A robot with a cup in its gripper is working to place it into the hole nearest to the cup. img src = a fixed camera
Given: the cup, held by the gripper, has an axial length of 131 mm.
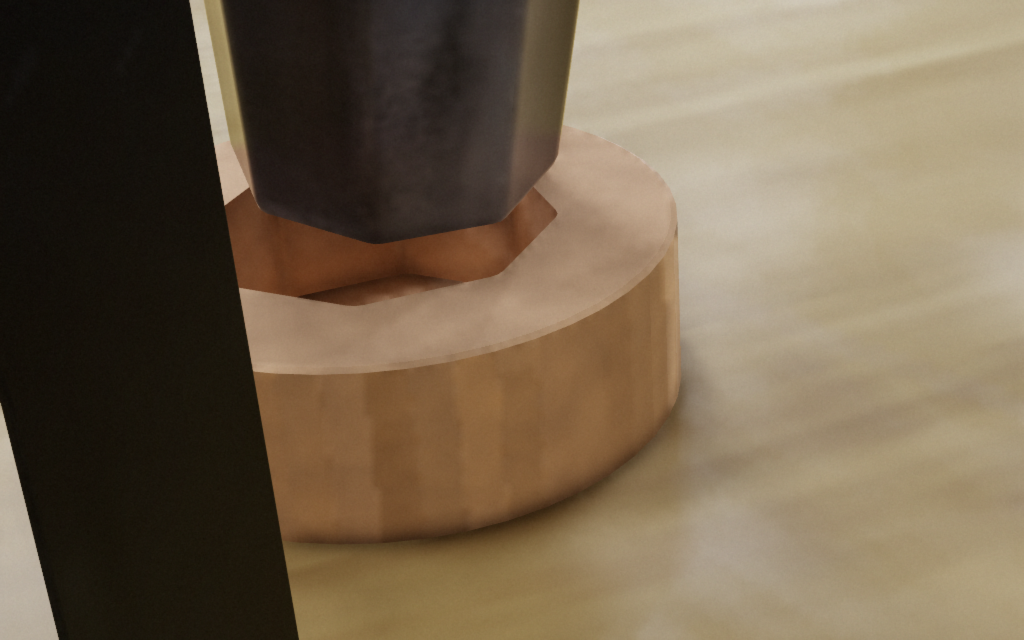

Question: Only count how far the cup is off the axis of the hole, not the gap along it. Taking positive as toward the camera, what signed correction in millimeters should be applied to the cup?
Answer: +4.4 mm

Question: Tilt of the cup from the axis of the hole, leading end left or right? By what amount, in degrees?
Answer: left, 3.4°

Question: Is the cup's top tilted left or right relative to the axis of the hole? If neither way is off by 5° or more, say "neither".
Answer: neither

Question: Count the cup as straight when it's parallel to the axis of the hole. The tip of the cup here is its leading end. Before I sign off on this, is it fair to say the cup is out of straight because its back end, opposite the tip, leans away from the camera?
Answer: No

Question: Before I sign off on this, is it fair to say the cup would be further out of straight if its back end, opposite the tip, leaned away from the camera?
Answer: No

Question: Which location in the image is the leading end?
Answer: (394, 156)

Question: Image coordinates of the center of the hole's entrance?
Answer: (375, 220)

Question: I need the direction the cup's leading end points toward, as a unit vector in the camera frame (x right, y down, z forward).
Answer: [-0.01, 0.80, 0.60]

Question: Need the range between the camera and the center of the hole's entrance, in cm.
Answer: 30.8 cm

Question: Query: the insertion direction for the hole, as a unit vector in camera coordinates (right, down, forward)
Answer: [0.06, 0.88, 0.47]

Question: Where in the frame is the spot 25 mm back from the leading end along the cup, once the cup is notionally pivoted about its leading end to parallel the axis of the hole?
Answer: (379, 9)

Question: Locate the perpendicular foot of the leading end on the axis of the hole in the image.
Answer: (370, 169)

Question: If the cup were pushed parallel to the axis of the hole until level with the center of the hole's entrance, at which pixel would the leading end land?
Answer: (399, 207)

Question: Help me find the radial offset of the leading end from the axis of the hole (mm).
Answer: 6.0 mm
